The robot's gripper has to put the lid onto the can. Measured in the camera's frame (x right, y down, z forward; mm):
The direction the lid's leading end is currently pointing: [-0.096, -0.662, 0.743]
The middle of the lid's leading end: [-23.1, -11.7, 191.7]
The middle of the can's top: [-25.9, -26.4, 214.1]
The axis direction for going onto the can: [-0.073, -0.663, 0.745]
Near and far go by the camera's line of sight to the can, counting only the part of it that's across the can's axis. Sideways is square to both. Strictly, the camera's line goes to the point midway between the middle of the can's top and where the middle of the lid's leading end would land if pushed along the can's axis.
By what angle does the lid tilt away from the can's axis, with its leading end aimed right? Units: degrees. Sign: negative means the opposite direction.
-1

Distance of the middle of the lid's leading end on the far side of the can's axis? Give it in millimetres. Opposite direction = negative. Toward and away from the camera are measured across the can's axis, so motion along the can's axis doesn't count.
-4.1

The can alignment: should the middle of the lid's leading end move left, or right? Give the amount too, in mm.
0.5 mm left
